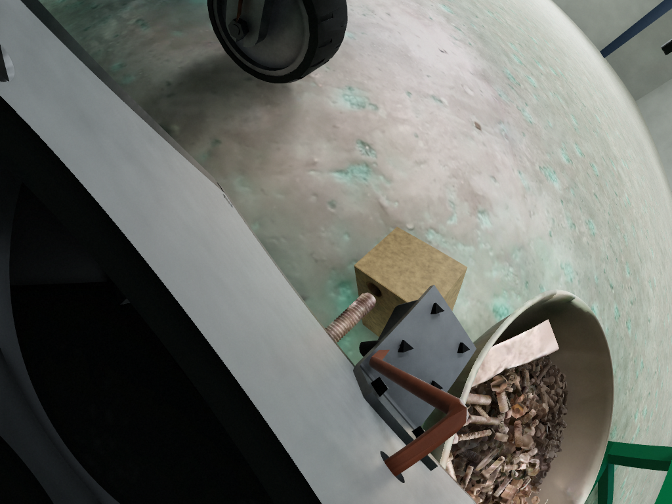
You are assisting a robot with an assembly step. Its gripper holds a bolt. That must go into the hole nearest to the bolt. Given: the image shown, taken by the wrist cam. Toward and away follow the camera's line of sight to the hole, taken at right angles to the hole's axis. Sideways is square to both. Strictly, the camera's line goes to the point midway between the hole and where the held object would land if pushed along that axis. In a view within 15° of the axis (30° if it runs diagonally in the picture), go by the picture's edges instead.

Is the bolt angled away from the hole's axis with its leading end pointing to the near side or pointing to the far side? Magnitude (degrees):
far side, 3°
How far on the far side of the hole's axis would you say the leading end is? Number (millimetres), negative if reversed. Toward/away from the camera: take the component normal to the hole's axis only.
-2
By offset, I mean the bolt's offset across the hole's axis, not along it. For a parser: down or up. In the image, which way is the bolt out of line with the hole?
down
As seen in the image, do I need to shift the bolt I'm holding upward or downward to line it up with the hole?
upward
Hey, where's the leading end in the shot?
(370, 297)
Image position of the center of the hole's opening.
(374, 289)
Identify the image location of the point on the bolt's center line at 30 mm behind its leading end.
(338, 328)
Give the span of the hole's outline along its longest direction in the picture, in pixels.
19 px
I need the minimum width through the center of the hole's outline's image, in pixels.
7 px
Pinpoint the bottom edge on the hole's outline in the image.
(381, 296)
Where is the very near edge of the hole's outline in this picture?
(377, 287)
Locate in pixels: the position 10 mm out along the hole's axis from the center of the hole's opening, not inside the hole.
(364, 299)
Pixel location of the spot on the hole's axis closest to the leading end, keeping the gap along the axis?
(367, 296)
